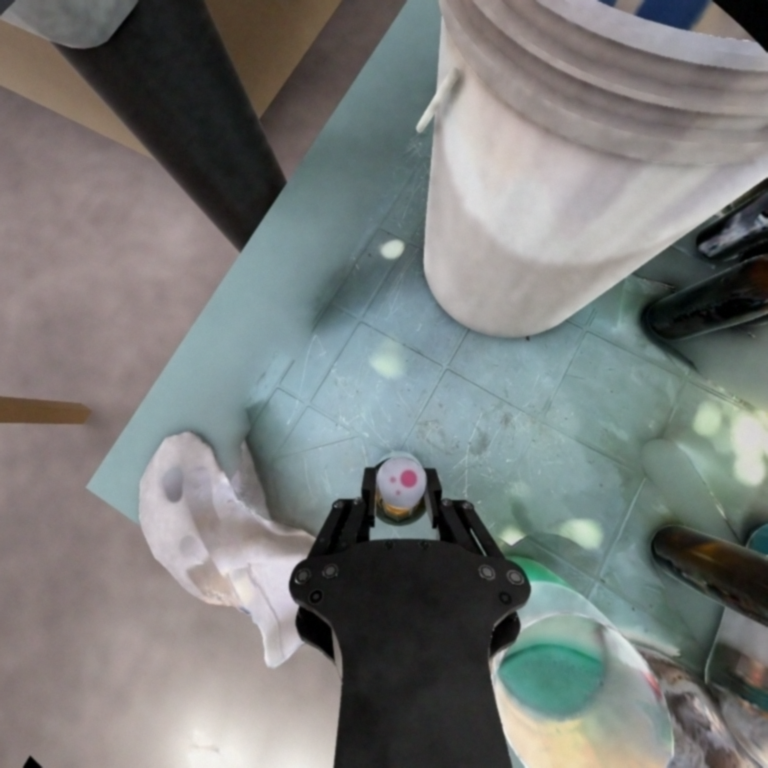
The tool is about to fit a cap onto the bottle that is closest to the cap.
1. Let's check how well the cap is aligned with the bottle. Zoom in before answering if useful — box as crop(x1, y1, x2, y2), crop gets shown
crop(310, 410, 470, 570)
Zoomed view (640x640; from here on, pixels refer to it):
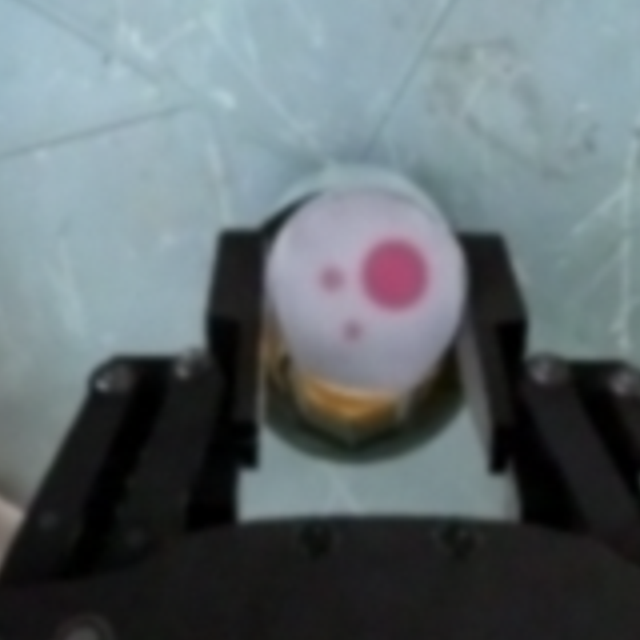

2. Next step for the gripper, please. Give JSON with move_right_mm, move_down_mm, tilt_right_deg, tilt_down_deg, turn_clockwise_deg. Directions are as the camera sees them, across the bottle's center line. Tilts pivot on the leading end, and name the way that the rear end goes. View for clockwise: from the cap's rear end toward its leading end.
{"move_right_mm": -1.2, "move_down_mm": 14.7, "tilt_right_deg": -4, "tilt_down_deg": 6, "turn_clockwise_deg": 0}

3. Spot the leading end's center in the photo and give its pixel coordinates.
(359, 282)

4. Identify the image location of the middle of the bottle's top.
(353, 375)

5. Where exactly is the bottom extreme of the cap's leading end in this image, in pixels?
(361, 382)

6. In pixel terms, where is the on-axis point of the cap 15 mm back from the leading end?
(366, 288)

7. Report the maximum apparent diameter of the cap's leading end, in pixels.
197 px

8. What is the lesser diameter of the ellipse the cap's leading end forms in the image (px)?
185 px

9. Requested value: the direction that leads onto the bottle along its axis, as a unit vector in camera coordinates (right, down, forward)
[0.06, 0.16, 0.99]

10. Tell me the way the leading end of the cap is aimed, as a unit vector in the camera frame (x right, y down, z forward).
[-0.01, 0.27, 0.96]

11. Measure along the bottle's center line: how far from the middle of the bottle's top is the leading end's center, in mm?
Hard to tell when looking along the axis: roughly 0 to 16 mm. A look from the side would settle it.

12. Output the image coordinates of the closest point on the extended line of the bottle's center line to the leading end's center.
(353, 381)

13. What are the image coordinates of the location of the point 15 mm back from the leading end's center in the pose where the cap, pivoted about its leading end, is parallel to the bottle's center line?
(359, 300)

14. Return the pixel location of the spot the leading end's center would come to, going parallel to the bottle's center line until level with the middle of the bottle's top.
(359, 278)
